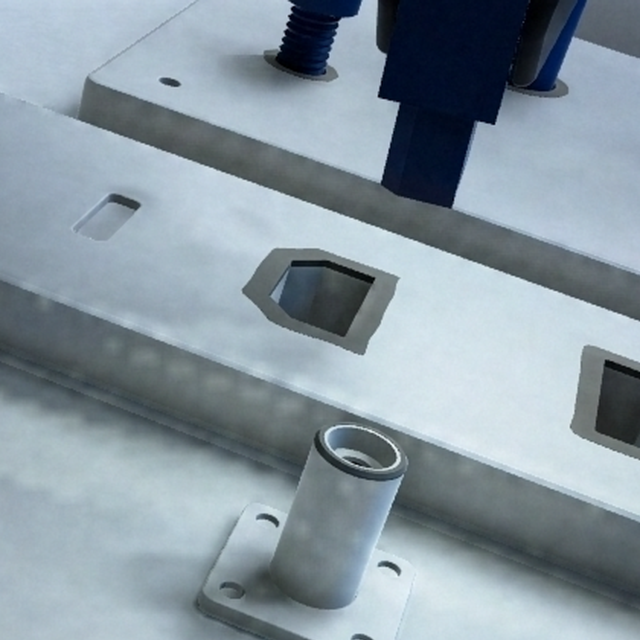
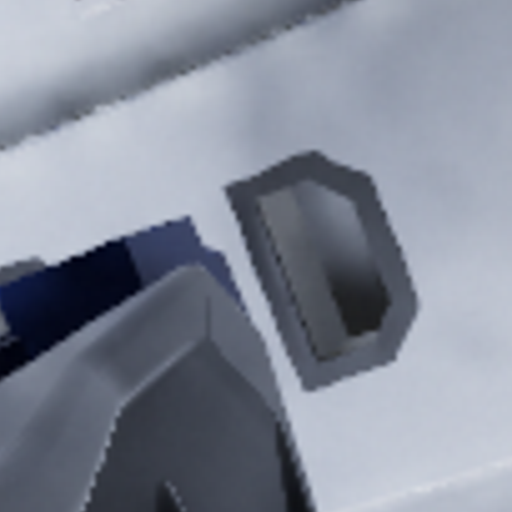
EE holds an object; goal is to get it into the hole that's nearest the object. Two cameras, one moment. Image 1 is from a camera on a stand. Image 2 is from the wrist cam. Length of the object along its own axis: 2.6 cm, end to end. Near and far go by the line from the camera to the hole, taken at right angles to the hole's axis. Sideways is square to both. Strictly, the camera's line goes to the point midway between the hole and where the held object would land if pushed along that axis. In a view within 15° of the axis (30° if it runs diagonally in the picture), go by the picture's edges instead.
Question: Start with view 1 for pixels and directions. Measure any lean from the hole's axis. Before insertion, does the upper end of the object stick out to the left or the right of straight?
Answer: left
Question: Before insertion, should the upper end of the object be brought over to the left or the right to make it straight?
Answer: right
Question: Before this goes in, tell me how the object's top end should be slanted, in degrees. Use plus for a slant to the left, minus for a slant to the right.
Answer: -5°
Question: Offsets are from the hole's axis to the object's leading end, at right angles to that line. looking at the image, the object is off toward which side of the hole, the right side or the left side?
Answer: the right side
